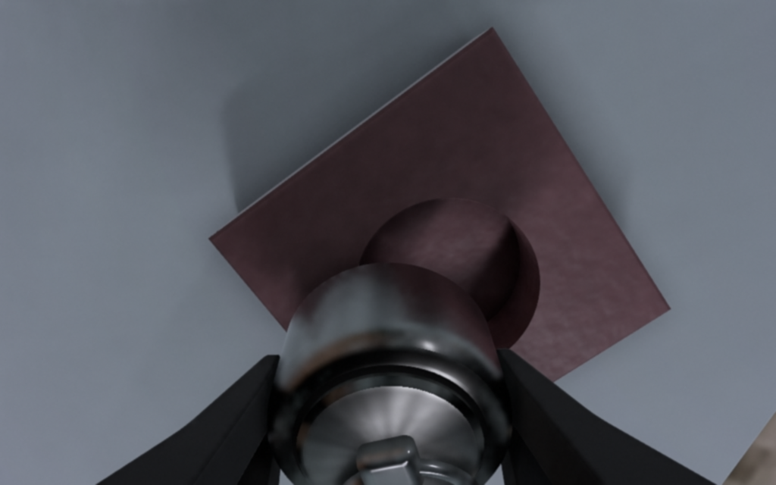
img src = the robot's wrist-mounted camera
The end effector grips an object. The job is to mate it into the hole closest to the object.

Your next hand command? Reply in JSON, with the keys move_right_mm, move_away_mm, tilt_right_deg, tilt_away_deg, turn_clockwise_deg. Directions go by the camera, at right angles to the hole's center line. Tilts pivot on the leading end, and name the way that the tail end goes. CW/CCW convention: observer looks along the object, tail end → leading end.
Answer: {"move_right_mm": 15.7, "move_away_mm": -5.8, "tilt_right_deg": 1, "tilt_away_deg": -9, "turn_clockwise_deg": 0}
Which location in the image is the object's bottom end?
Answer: x=388, y=352
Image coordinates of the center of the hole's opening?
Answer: x=447, y=289
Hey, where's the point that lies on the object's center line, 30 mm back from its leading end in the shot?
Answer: x=390, y=457
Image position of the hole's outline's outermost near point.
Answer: x=434, y=198
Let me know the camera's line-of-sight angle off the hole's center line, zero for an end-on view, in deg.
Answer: 21°
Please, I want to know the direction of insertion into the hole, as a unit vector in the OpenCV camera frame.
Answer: [-0.01, -0.26, 0.97]
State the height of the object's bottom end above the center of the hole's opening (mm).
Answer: 17 mm
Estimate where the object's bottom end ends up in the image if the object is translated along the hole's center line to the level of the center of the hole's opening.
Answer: x=387, y=320
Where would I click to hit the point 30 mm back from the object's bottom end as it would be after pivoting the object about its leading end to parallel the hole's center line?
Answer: x=389, y=433
